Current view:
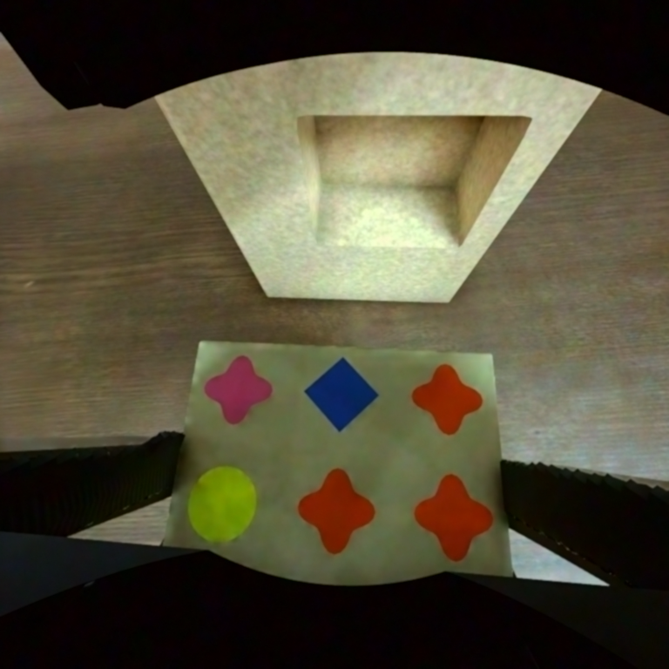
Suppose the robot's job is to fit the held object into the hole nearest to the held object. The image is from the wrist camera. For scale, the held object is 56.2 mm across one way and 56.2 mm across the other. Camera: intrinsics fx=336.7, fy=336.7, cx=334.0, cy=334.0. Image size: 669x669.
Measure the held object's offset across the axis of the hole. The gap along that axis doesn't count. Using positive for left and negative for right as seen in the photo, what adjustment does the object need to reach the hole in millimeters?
-14 mm

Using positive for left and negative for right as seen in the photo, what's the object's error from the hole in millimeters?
+14 mm

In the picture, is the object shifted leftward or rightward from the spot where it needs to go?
It's shifted leftward.

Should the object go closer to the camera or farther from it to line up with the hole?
Farther
